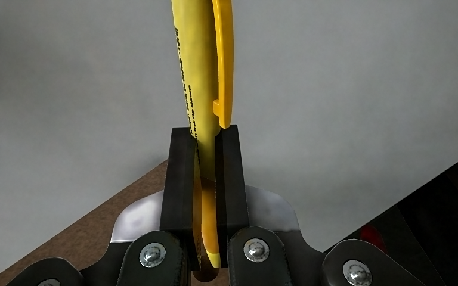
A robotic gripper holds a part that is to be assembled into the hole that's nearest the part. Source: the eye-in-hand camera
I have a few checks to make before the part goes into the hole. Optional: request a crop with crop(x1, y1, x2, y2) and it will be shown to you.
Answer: crop(160, 186, 260, 286)
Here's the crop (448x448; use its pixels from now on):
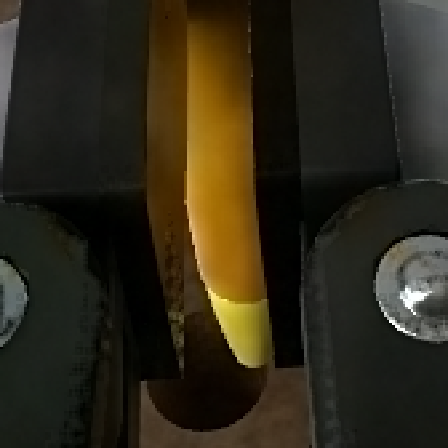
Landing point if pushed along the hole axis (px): (256, 361)
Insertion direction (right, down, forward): [0.03, 0.75, 0.66]
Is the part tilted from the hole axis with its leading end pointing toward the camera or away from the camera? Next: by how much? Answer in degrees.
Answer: Toward, 4°
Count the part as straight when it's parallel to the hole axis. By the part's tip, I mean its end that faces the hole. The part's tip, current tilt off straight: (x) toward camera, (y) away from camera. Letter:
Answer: x
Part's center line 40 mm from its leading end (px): (233, 92)
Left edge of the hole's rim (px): (145, 380)
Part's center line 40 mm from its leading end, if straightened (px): (227, 123)
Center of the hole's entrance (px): (206, 368)
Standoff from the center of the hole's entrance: 2.8 mm
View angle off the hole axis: 26°
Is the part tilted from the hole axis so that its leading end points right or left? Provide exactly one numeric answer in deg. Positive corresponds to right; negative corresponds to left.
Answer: -1
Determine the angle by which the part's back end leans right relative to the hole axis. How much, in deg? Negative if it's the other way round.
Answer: 1
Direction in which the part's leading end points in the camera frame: [0.02, 0.80, 0.60]
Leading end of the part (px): (254, 349)
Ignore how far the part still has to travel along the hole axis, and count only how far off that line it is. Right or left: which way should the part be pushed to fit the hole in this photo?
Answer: It should be pushed to the left.
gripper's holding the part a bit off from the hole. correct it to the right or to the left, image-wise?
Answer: to the left
